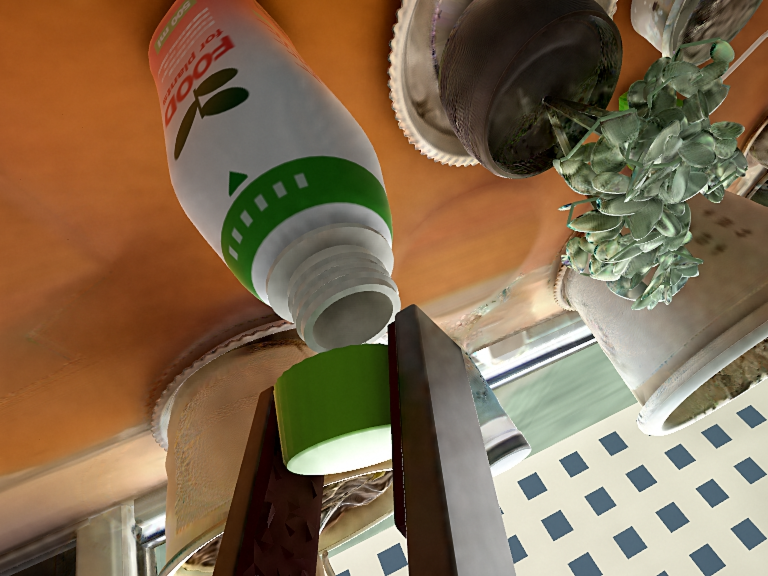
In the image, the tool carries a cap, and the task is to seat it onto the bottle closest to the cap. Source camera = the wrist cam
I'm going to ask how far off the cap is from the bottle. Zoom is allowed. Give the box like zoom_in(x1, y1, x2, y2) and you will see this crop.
zoom_in(200, 210, 440, 450)
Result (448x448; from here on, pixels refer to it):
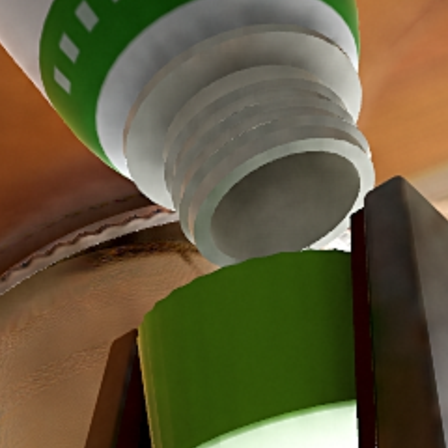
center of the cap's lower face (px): (272, 314)
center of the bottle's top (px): (287, 208)
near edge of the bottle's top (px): (264, 150)
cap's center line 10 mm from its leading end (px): (289, 395)
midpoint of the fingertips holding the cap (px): (290, 305)
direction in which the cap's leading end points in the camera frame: [-0.24, -0.81, 0.54]
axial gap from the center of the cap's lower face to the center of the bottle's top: 12 mm
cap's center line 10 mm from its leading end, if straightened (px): (303, 386)
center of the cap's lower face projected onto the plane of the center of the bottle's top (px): (240, 238)

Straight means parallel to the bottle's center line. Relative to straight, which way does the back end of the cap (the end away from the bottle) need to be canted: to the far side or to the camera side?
Camera side

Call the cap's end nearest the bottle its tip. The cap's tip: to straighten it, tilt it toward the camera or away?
Away, by 6°.

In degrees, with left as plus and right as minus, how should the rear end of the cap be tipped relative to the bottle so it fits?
-11°

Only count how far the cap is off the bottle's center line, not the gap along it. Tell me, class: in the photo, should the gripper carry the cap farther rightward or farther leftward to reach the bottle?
It should carry it farther rightward.

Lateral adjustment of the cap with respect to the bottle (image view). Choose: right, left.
Right

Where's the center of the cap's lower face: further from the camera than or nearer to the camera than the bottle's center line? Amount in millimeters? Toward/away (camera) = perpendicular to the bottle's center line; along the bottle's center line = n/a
2 mm further
